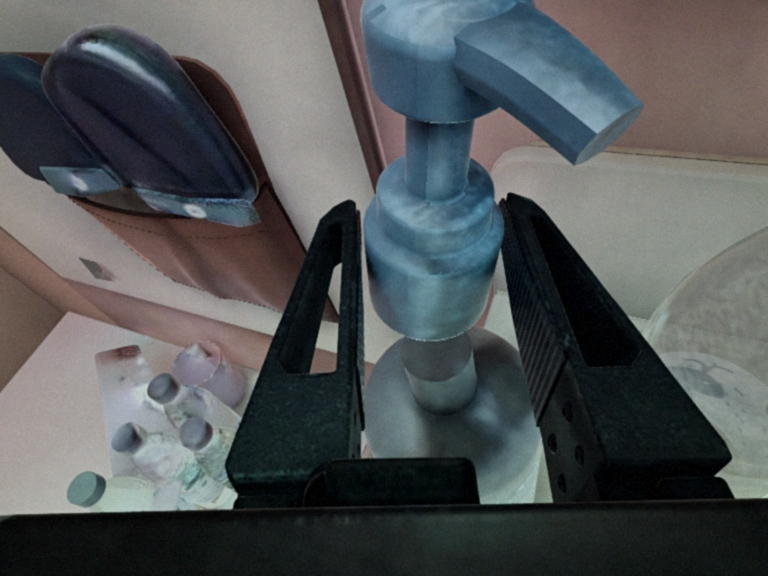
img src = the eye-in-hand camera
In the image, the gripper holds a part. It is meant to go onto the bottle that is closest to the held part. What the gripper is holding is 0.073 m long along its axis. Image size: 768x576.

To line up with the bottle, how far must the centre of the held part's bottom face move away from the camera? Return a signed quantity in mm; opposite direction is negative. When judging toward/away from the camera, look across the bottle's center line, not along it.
+7
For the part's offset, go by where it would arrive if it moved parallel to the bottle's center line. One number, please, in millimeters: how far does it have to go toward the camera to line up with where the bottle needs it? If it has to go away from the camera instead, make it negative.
-7 mm
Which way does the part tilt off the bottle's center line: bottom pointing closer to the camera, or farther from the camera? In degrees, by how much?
3° farther
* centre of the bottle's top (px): (435, 348)
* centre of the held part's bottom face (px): (428, 290)
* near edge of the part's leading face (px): (440, 341)
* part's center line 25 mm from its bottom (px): (432, 222)
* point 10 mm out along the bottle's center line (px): (431, 333)
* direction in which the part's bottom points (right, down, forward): [0.03, 0.57, 0.82]
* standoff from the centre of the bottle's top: 42 mm
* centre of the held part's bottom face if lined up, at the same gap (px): (415, 270)
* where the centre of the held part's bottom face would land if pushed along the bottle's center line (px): (445, 366)
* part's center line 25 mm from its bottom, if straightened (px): (412, 222)
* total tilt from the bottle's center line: 10°
